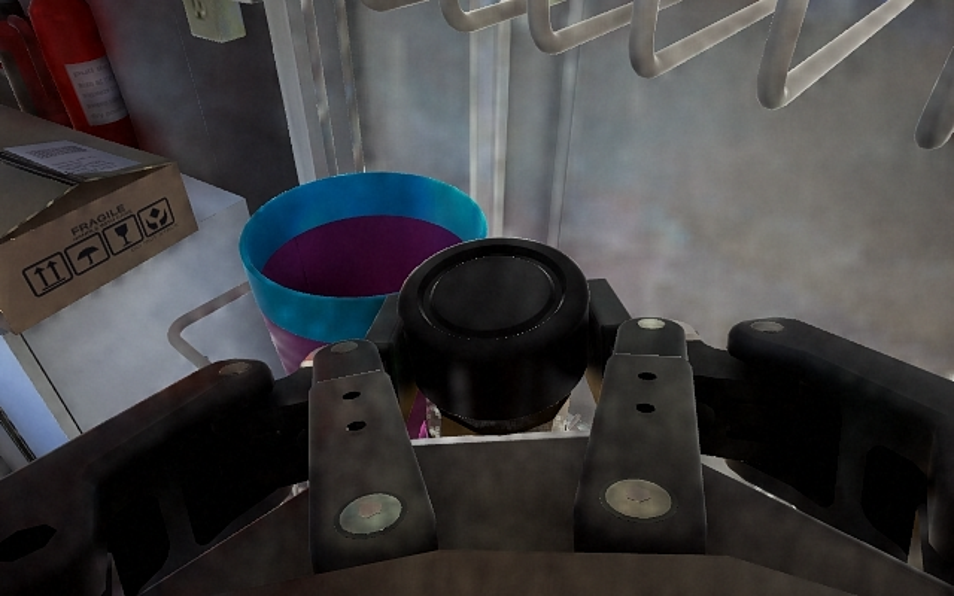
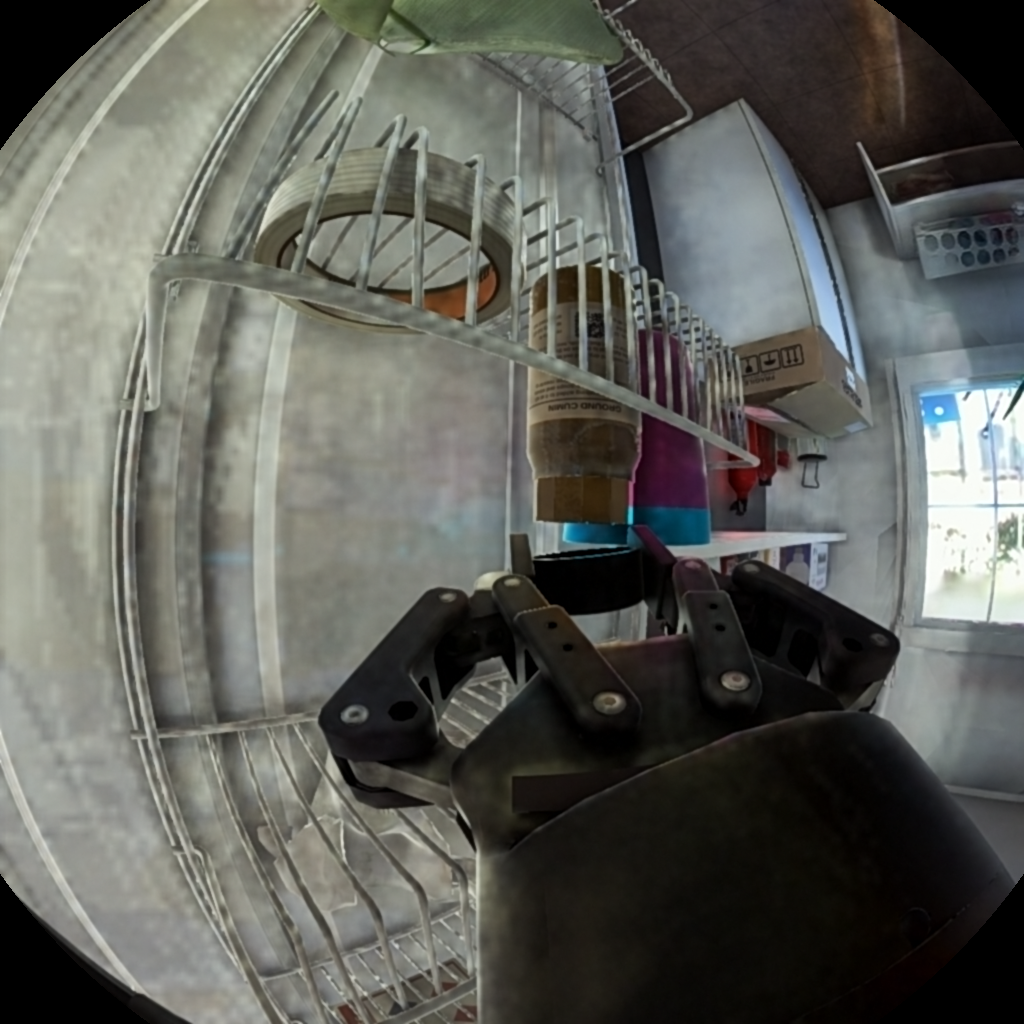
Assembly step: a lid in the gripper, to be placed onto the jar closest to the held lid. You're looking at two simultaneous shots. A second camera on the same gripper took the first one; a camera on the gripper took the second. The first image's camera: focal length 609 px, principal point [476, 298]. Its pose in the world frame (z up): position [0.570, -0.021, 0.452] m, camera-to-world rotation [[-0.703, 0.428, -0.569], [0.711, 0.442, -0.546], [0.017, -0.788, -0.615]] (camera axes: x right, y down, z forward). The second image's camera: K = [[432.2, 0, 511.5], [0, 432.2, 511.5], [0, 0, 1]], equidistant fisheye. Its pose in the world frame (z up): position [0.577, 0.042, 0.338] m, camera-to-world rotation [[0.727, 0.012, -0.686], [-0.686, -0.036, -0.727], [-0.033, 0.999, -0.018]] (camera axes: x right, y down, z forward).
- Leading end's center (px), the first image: [498, 351]
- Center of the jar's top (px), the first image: [497, 376]
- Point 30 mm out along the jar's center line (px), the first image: [502, 283]
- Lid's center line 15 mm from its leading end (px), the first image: [493, 304]
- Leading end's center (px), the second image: [583, 552]
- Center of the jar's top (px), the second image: [583, 523]
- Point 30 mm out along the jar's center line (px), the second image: [579, 601]
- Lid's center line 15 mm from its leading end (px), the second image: [586, 592]
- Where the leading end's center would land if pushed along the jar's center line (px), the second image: [584, 523]
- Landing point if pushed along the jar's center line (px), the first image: [497, 382]
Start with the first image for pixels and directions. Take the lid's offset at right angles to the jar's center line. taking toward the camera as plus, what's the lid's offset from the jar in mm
+2.1 mm
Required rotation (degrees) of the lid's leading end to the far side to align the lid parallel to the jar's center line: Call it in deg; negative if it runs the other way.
-2.2
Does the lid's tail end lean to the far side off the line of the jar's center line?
No
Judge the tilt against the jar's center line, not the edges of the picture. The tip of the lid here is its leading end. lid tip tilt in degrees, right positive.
7.0
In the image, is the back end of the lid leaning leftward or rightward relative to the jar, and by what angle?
Leftward, 7.0°
